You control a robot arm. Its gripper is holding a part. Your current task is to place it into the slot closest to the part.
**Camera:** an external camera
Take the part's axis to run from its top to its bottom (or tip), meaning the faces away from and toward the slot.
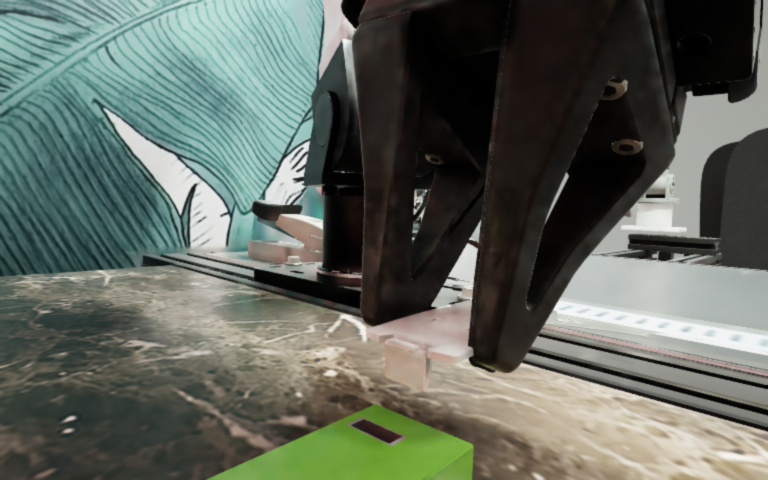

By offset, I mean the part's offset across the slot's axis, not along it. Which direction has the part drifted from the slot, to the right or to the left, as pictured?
It has drifted to the right.
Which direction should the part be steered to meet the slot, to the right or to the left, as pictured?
It should be steered to the left.
